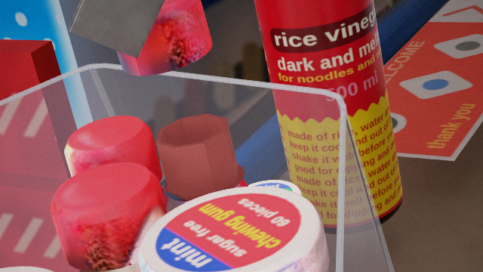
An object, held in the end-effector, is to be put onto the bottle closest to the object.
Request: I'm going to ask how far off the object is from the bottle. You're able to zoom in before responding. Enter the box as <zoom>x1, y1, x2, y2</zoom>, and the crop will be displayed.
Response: <zoom>50, 0, 270, 220</zoom>
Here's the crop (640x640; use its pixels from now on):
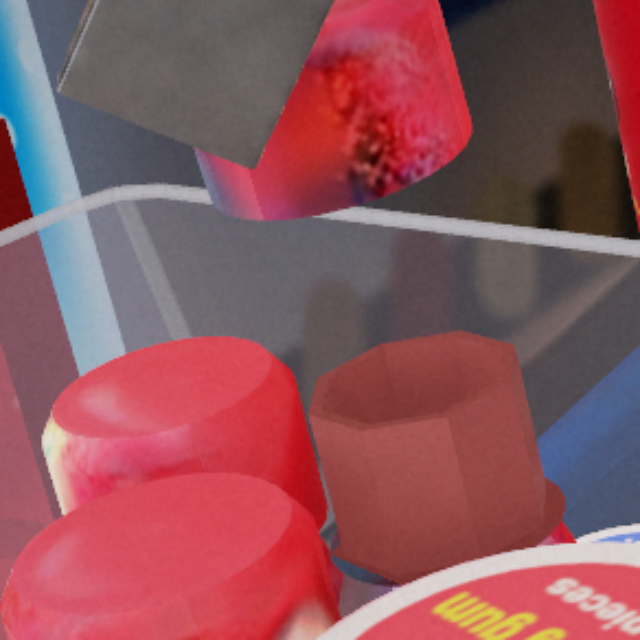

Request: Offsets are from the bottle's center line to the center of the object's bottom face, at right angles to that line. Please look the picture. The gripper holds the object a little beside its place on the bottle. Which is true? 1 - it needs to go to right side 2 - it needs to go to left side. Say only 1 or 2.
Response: 1

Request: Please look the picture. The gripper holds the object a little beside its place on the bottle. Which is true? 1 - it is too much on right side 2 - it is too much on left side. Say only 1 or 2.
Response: 2

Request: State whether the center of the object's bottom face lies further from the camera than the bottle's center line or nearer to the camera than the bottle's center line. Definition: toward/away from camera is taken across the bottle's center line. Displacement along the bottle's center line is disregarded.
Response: Further
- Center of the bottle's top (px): (412, 379)
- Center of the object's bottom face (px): (341, 163)
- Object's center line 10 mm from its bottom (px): (316, 76)
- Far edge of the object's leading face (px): (331, 118)
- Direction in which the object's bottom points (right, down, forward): [0.24, 0.87, 0.43]
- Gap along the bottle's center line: 23.0 mm
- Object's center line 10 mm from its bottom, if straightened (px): (320, 75)
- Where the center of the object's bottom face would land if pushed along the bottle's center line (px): (388, 357)
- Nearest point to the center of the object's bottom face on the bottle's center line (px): (364, 181)
